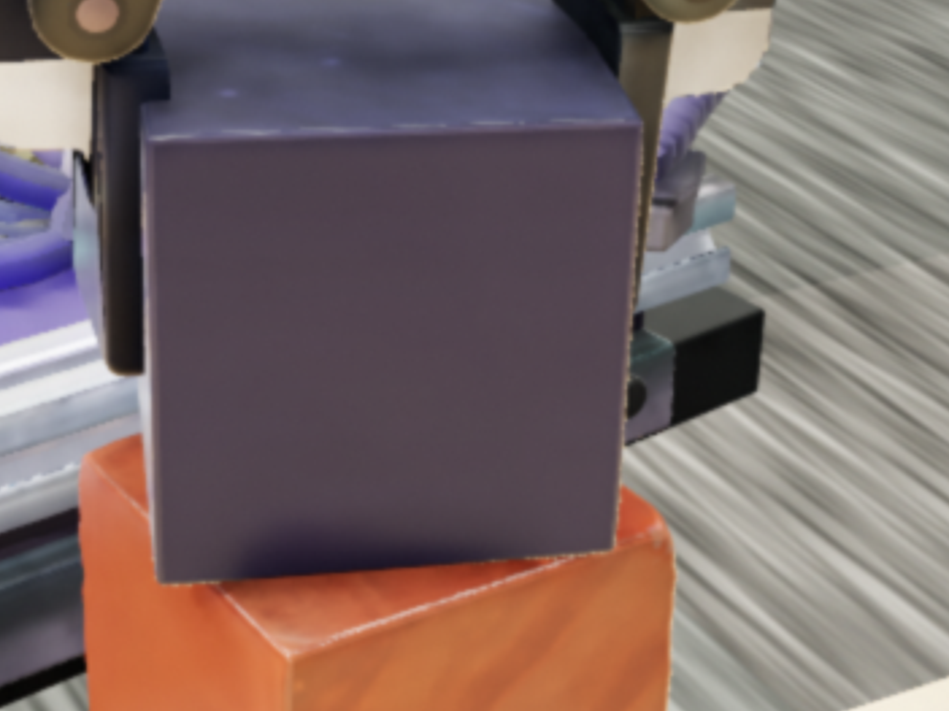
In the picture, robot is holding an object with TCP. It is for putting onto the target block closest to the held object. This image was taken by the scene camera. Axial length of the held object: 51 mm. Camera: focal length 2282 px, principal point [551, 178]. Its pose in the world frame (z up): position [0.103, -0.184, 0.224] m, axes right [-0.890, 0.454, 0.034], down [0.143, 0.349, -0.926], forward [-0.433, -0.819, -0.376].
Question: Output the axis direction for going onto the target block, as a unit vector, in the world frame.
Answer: [0.00, 0.00, -1.00]
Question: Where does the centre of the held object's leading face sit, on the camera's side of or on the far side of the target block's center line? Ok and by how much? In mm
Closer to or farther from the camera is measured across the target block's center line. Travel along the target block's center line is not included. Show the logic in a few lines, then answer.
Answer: Bottom at [361, 454], target block at [371, 483]
Gap along the axis ≈ 0.9 mm
Pushed straight on, it lands at [360, 461]
Its miss has a component of 21.7 px away from the camera
Scale that way ≈ 4.35 px/mm
Offset = 21.7 / 4.35 = 5.0 mm
=> far side, 5.0 mm
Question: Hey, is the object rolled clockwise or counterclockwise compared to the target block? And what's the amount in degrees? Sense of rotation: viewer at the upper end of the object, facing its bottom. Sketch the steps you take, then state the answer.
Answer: Across its bottom, its midline runs from [144, 468] to [569, 441]
Matched to the target block, that would run from [167, 513] to [535, 402]
So it's rolled about 24° clockwise
=> clockwise, 24°
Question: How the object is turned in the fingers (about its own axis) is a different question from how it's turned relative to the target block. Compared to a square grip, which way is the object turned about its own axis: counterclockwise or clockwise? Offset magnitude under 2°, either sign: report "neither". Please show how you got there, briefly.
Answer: Across its bottom, its midline runs from [144, 468] to [569, 441]
Square in the fingers, that would run from [147, 482] to [562, 428]
So it's rolled about 7° clockwise
=> clockwise
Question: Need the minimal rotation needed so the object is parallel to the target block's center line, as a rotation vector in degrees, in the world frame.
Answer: [1, 0, 0]
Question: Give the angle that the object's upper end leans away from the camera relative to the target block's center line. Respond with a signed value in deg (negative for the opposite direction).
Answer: -1
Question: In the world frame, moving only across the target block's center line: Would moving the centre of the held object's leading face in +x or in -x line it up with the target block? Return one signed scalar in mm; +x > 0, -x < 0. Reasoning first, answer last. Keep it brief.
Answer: Move right ≈ 1.2 mm, along [-0.92, 0.39, 0.00]
Move away from the camera ≈ -5.0 mm, along [-0.39, -0.92, 0.00]
x: 1.2 × -0.92 + -5.0 × -0.39 = 0.8 mm
=> 0.8
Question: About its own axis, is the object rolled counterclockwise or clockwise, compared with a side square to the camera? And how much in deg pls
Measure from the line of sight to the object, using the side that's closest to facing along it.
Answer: counterclockwise, 8°
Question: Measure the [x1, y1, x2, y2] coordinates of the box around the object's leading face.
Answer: [135, 344, 618, 590]
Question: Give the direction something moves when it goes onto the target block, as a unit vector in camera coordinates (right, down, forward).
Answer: [-0.03, 0.93, 0.38]
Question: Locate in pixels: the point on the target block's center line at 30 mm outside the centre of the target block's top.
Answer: [372, 240]
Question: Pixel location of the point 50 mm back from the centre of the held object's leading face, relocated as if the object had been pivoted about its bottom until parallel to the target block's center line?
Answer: [362, 42]
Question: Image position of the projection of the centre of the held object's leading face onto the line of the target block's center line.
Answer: [371, 476]
